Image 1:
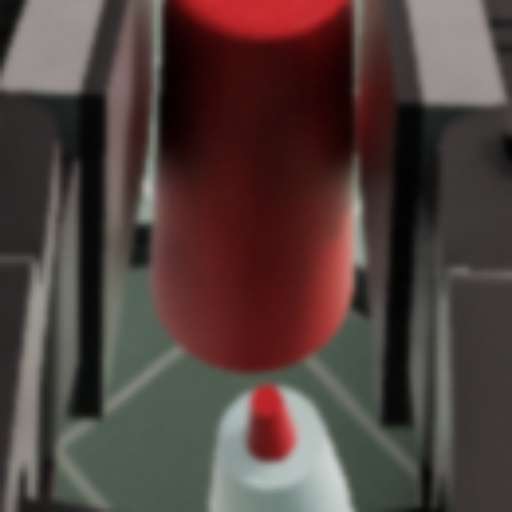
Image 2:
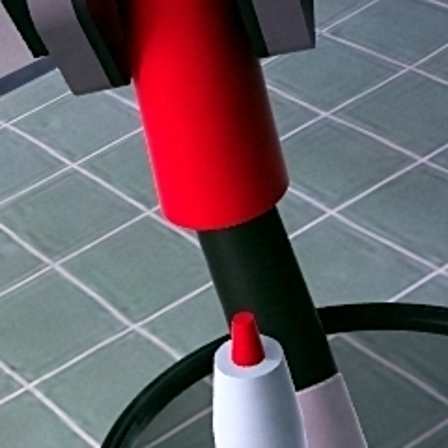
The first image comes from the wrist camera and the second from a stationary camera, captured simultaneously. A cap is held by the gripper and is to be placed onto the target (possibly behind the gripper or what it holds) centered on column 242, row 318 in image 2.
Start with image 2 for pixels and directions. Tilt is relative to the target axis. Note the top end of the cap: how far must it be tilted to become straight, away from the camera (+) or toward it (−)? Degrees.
-3°

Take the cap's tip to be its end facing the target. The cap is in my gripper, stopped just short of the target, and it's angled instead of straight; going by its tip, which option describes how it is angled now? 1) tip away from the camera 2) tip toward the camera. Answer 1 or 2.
2

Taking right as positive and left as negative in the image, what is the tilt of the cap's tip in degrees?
4°

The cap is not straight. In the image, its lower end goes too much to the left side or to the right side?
right
